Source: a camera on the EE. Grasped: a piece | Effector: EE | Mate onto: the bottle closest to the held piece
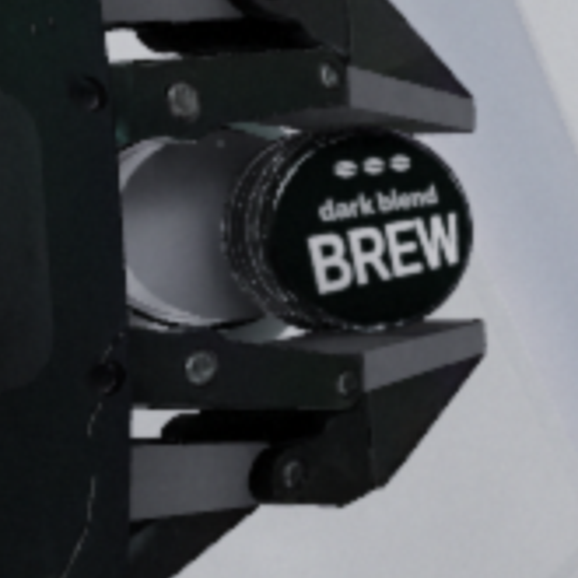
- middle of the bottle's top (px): (236, 225)
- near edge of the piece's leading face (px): (217, 240)
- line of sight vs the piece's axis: 24°

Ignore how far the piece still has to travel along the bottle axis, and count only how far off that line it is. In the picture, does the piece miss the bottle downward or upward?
It misses downward in the picture.

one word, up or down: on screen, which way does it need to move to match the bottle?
up

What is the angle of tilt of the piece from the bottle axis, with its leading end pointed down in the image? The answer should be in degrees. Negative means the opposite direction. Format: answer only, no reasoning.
-1

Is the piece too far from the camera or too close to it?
Too far from the camera, by 15 mm.

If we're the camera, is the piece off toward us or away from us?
away from us
